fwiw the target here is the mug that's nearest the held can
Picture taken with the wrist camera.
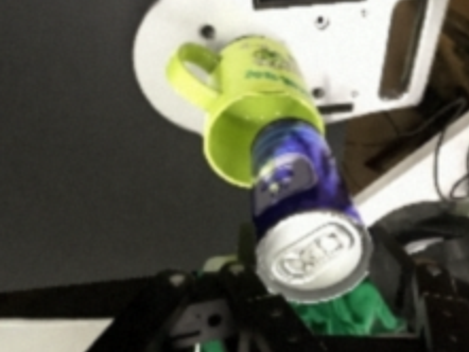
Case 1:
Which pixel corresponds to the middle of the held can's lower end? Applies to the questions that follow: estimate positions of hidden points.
[288, 152]
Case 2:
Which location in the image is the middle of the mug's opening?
[264, 144]
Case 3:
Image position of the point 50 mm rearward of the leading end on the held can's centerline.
[297, 192]
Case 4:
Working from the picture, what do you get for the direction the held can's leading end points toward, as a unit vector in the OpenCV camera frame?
[-0.03, -0.47, 0.88]
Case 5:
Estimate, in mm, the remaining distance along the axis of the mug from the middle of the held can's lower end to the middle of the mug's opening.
11.7 mm
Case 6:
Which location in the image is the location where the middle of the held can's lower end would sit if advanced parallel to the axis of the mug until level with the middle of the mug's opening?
[285, 142]
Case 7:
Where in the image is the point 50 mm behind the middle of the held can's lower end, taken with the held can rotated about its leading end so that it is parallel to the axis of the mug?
[300, 206]
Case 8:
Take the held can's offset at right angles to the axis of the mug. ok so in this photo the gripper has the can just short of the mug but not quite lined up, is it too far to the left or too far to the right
too far to the right
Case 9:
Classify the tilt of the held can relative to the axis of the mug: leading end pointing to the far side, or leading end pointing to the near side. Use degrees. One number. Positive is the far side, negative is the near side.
+12
